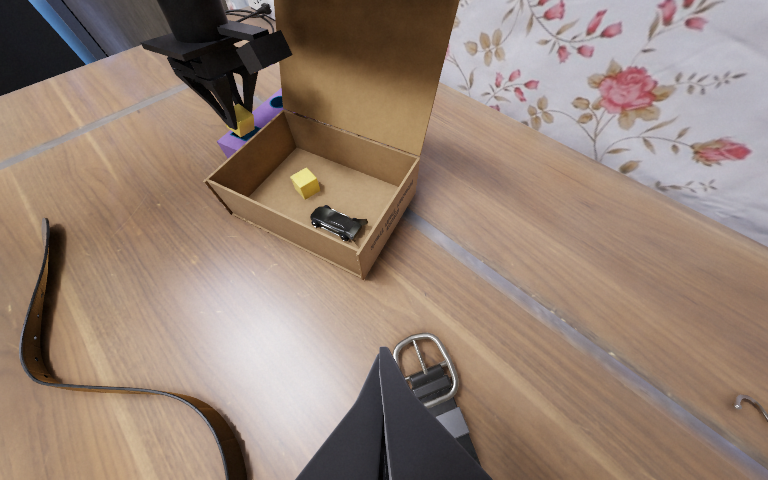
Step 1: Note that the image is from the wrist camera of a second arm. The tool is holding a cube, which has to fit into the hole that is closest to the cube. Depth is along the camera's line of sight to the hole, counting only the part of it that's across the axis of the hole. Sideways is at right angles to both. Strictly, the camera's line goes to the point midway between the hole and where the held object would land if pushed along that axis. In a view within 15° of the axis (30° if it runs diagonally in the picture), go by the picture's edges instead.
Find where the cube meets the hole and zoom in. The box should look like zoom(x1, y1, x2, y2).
zoom(200, 70, 300, 170)
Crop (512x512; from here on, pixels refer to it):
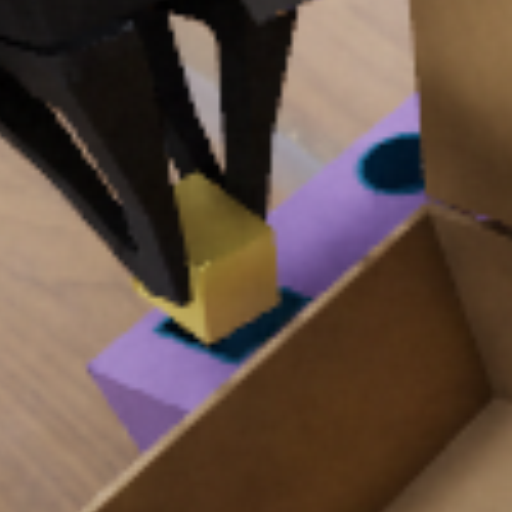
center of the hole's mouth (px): x=232, y=314
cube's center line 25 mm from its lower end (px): x=198, y=221
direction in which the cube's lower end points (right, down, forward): [-0.34, 0.45, 0.83]
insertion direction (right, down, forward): [0.01, 0.50, 0.86]
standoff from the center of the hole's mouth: 8 mm
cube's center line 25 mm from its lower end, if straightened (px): x=163, y=214
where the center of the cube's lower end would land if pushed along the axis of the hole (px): x=221, y=322

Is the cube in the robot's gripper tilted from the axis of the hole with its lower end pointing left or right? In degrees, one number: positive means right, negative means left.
-16

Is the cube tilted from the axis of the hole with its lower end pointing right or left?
left

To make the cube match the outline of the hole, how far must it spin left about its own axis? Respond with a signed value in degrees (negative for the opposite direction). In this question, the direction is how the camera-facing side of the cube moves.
-3

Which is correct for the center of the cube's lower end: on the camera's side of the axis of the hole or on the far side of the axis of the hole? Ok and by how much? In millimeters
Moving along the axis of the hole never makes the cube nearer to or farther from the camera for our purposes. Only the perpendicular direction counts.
Can't tell exactly from this view: probably between 6 mm to the camera's side and 4 mm to the far side. A closer look or another angle would help.

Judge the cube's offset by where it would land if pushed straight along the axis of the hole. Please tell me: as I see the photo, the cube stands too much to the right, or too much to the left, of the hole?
Too much to the left

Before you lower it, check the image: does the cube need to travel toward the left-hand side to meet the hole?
No

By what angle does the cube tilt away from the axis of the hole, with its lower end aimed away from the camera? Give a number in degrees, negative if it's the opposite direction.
12

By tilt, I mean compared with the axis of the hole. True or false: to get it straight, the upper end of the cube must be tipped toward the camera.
False
